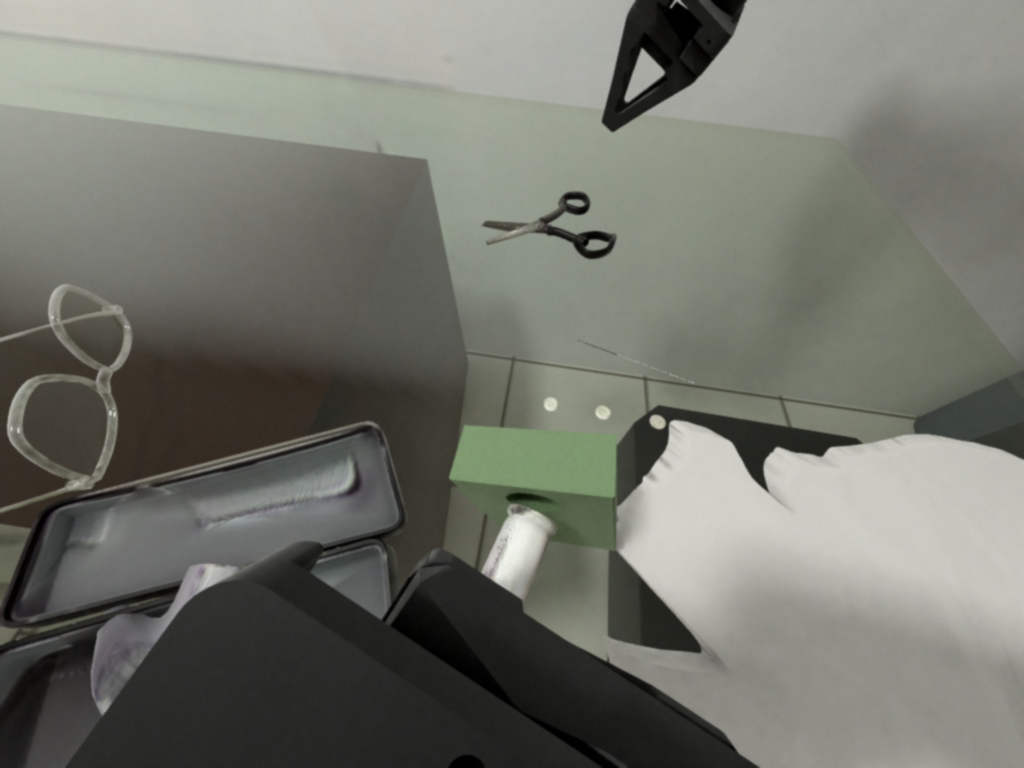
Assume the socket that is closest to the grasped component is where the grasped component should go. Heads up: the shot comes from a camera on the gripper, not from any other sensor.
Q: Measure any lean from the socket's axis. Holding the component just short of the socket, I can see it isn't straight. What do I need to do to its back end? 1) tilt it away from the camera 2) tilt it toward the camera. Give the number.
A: 2
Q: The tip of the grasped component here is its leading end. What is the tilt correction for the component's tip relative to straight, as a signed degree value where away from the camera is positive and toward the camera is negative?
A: +3.2°
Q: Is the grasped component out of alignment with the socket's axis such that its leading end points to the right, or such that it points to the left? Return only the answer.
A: Right
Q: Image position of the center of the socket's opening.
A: [533, 502]
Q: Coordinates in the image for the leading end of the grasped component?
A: [533, 515]
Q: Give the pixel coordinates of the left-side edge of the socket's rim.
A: [505, 497]
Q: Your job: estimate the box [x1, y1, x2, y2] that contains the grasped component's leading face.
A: [510, 502, 558, 527]
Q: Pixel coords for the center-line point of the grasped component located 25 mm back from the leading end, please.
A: [507, 578]
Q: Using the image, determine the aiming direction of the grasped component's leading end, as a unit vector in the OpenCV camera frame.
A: [0.43, -0.79, 0.45]
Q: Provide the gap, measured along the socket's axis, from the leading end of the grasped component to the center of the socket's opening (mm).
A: 5 mm
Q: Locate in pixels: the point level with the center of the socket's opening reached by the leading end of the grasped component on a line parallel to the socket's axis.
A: [535, 503]
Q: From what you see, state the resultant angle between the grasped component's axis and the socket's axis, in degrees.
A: 14.8°
